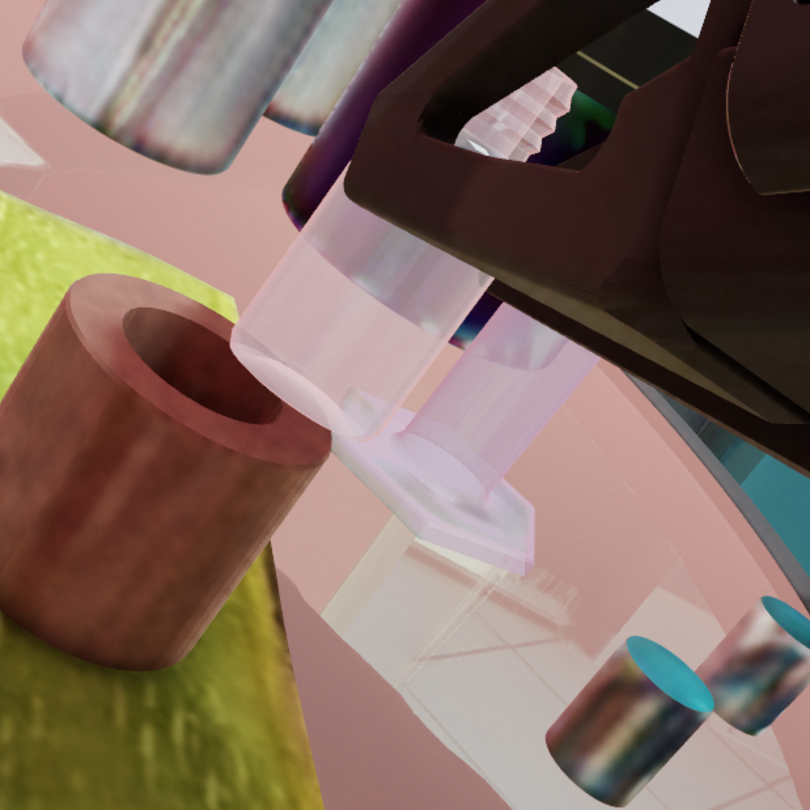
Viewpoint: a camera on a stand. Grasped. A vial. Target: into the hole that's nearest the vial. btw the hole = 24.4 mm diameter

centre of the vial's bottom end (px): [295, 394]
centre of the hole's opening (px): [203, 364]
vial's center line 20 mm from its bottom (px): [386, 269]
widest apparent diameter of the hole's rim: 186 px
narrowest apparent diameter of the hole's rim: 69 px
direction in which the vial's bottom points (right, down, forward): [-0.56, 0.81, 0.18]
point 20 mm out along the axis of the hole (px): [283, 241]
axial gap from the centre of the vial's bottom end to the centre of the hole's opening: 0.35 cm
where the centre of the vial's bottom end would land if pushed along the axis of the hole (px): [281, 415]
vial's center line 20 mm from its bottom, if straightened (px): [380, 271]
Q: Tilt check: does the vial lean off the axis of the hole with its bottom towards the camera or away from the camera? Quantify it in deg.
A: 11° towards
